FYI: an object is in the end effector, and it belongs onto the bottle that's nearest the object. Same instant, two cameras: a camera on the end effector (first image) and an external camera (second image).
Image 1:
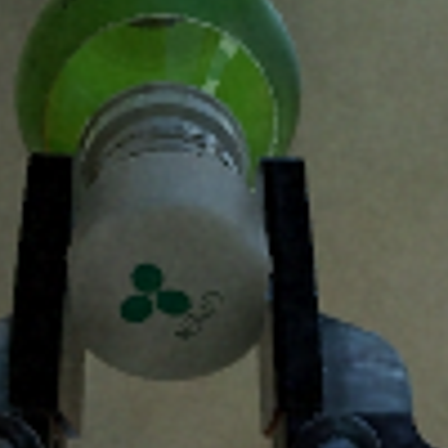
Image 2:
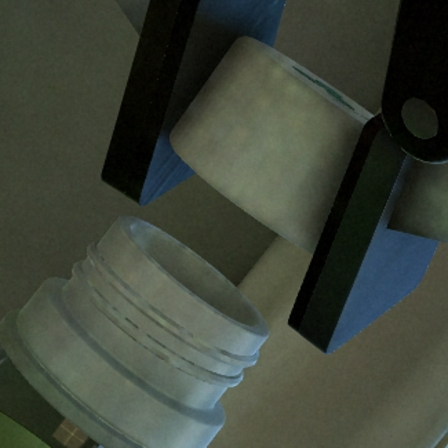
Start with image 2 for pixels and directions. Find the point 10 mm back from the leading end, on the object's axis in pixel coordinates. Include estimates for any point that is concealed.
(303, 142)

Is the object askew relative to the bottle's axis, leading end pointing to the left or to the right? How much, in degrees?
Right, 3 degrees

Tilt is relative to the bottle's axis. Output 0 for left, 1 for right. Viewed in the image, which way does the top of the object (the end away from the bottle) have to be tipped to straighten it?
1

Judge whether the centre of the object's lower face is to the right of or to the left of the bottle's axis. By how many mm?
Right, 1.0 mm

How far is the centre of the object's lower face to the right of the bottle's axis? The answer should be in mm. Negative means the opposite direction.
1.0

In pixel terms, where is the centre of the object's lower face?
(259, 205)

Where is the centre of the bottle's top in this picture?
(195, 274)

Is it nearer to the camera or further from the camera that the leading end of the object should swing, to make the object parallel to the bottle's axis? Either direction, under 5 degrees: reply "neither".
neither

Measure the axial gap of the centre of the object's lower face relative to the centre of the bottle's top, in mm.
12.1 mm

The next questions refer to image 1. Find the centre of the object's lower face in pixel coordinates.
(170, 238)

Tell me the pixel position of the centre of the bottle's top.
(165, 214)

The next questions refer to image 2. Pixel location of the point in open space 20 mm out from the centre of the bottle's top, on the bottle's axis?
(288, 154)

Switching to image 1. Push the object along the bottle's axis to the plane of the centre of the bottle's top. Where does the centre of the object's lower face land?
(167, 202)

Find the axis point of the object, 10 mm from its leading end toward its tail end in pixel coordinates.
(168, 272)

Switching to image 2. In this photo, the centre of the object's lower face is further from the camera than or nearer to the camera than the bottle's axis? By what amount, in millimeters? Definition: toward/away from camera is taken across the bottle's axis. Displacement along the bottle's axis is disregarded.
Further, 2.0 mm

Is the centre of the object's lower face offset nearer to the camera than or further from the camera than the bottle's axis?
Further

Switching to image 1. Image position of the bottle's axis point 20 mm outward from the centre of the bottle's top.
(170, 277)

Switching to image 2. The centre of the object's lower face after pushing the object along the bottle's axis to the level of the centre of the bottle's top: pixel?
(203, 276)

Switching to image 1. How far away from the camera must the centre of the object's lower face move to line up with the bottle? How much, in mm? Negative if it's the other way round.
2.2

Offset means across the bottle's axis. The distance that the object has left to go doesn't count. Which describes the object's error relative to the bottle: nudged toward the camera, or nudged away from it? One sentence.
It's nudged toward the camera.
